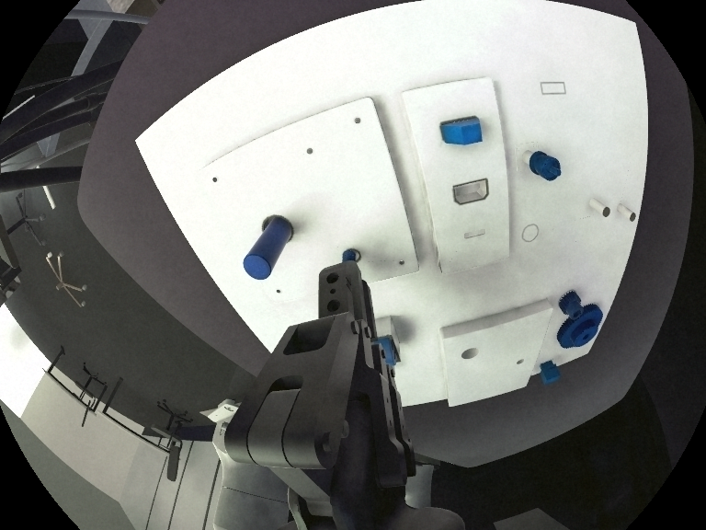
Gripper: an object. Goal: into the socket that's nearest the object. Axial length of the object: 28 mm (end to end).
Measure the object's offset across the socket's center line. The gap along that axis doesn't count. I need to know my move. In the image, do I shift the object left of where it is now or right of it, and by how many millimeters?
Right of it, 1.6 mm
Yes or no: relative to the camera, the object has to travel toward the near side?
No
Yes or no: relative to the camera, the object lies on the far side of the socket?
No
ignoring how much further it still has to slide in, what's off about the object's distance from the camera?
it's too close
